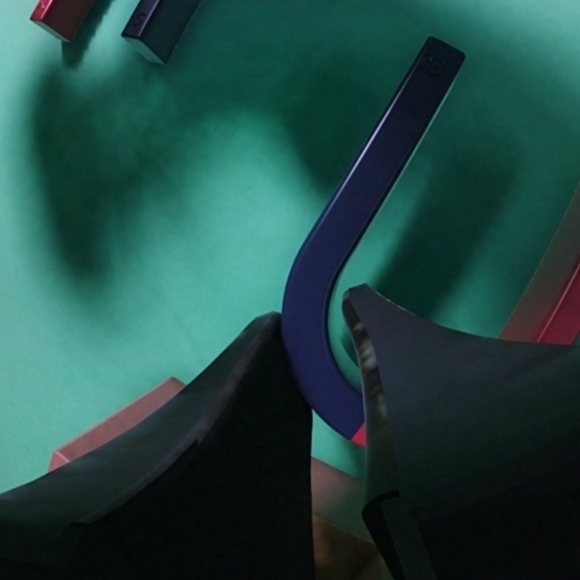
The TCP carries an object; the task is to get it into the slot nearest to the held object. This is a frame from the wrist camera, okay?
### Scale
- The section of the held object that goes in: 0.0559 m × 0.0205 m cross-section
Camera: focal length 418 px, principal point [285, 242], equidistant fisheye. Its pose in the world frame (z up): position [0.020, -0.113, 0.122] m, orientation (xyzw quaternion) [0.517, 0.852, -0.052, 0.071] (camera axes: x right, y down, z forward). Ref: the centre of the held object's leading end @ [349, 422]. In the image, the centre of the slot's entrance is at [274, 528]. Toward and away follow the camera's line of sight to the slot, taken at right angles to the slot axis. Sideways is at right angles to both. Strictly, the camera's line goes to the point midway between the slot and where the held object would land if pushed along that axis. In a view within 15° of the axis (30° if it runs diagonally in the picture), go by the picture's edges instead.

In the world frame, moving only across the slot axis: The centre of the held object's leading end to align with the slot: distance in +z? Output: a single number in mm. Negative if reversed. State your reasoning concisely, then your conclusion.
Move right ≈ -0.3 mm, along [0.00, 0.98, 0.19]
Move away from the camera ≈ -8.7 mm, along [0.00, 0.19, -0.98]
z: -0.3 × 0.19 + -8.7 × -0.98 = 8.5 mm
=> 8.5

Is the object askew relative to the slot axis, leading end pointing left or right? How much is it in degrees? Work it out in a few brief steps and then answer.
Leading end at [349, 422]
50 mm back along its center line: [475, 229]
If it were straight, that would be at [461, 220]
The difference has a component of 16.8 px right
At about 4.63 px/mm, that's 16.8 / 4.63 = 3.6 mm
Its rear end leans asin(3.6 / 50) = 4° that way, so its leading end points left
=> Left, 4°

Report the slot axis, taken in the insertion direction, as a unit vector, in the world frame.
[1.00, 0.00, 0.00]

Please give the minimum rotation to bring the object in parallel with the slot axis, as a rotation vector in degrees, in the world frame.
[0, 1, 4]

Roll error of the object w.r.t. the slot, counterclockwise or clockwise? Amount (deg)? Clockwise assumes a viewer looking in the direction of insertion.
Clockwise, 1°

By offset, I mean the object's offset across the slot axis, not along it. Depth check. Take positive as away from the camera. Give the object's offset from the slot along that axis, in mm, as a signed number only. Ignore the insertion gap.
+8.7

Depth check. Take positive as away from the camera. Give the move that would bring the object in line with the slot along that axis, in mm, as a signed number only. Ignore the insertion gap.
-8.7

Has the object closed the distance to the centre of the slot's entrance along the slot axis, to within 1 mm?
No
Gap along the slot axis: 29.8 mm
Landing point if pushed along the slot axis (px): [287, 512]
